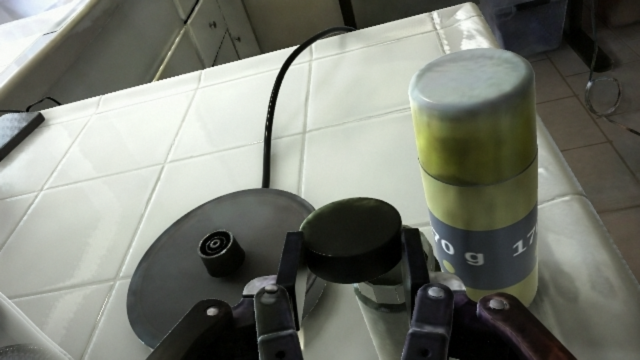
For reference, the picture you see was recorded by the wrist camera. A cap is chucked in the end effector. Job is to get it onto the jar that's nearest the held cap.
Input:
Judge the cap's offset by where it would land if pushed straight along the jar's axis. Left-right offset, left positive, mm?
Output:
15 mm
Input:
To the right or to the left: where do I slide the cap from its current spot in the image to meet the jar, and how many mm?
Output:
To the right, 15 mm
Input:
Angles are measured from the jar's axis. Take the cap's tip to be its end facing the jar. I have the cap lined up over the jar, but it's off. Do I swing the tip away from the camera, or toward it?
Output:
Away from the camera.
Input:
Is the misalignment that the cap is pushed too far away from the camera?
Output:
No
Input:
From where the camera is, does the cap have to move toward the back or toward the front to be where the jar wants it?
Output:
back
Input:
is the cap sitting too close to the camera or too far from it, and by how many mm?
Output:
too close to the camera, 4 mm
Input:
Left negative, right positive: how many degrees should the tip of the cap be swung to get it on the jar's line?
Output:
4°
